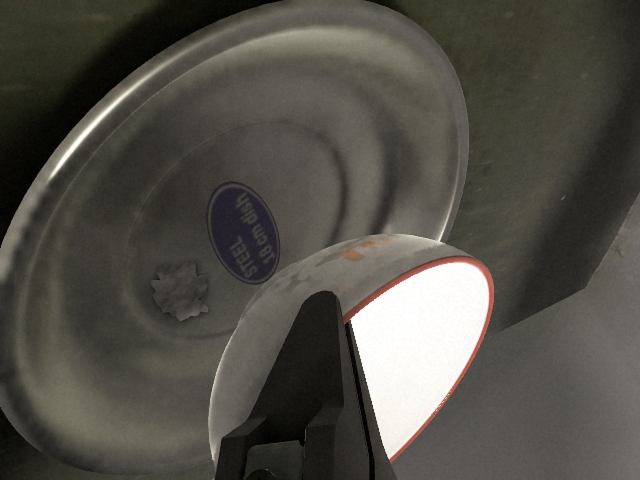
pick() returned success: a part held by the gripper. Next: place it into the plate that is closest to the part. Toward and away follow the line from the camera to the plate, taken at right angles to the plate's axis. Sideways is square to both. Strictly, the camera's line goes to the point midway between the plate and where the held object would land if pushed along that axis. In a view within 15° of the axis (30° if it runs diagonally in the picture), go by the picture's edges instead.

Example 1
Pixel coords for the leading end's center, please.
(292,313)
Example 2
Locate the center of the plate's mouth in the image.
(287,278)
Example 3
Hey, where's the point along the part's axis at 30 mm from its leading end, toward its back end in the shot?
(359,380)
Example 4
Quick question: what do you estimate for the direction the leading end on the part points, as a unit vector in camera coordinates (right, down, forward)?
[-0.62, -0.52, 0.59]
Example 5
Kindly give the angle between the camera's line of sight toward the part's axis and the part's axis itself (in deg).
57°
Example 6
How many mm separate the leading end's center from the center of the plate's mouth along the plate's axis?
10 mm
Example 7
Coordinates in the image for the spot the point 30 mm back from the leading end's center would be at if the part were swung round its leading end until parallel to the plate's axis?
(357,381)
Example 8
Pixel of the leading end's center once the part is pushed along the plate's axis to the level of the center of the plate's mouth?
(274,294)
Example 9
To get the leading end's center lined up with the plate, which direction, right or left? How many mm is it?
right, 6 mm
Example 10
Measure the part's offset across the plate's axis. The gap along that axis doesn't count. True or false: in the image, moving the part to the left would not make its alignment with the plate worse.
False
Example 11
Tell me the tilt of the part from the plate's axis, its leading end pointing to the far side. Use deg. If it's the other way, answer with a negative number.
-1
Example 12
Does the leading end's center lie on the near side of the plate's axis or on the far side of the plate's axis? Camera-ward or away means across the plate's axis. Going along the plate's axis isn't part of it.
far side
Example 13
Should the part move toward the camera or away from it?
toward
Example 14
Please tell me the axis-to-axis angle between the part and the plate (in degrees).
1°
